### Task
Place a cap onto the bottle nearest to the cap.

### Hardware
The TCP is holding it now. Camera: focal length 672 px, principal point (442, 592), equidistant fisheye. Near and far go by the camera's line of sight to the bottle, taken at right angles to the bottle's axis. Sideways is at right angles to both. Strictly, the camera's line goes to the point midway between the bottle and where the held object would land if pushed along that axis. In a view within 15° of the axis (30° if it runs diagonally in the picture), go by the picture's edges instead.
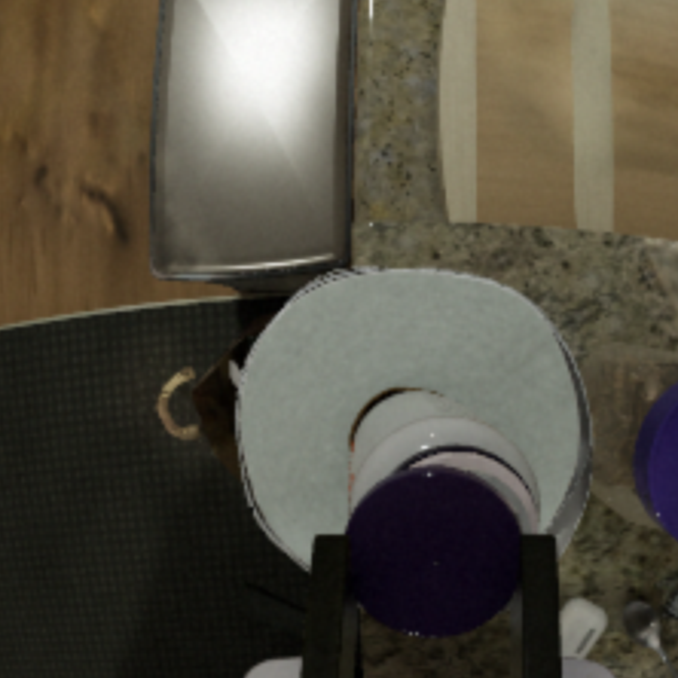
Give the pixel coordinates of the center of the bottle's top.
(460, 541)
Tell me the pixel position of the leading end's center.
(433, 550)
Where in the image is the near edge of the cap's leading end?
(397, 470)
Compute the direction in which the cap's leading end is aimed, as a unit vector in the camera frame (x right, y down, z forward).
[-0.01, -0.46, 0.89]
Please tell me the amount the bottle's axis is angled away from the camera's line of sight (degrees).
22 degrees
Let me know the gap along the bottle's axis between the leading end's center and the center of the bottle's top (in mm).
5 mm
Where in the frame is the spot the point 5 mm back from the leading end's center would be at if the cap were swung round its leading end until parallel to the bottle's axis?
(436, 559)
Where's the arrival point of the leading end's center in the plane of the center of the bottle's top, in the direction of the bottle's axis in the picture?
(430, 542)
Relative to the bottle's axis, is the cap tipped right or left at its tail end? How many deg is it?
left, 8 degrees
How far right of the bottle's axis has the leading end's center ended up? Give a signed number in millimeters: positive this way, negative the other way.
-6
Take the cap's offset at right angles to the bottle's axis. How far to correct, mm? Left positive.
-6 mm
